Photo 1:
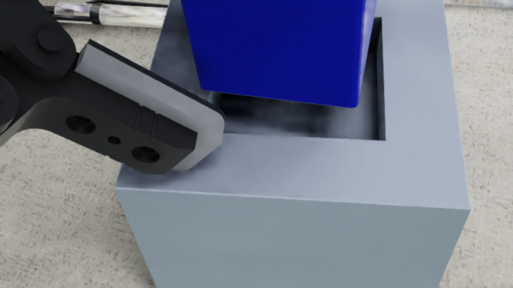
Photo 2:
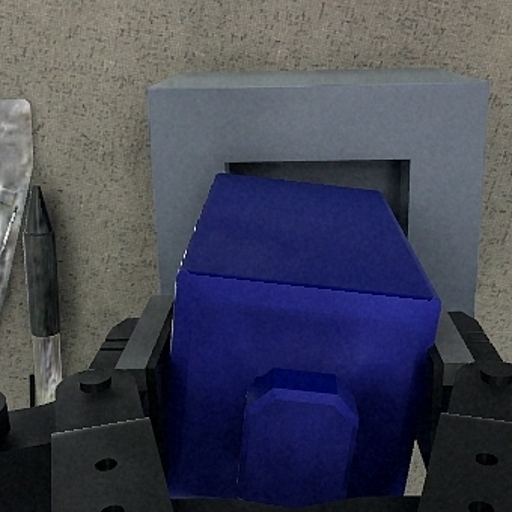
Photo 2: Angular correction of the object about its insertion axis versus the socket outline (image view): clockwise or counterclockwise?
counterclockwise

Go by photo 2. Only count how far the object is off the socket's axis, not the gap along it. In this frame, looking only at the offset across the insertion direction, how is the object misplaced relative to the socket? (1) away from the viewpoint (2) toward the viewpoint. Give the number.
1

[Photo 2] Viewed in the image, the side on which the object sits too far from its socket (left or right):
Left

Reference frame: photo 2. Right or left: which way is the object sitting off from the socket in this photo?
left

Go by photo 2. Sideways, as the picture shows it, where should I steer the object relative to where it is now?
Further right

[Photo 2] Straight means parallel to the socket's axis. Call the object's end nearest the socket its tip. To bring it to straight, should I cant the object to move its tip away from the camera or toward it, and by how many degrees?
Tip away from the camera, 2°

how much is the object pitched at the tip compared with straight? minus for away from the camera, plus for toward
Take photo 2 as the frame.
+2°

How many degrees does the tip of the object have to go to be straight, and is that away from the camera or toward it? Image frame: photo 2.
2°, away from the camera
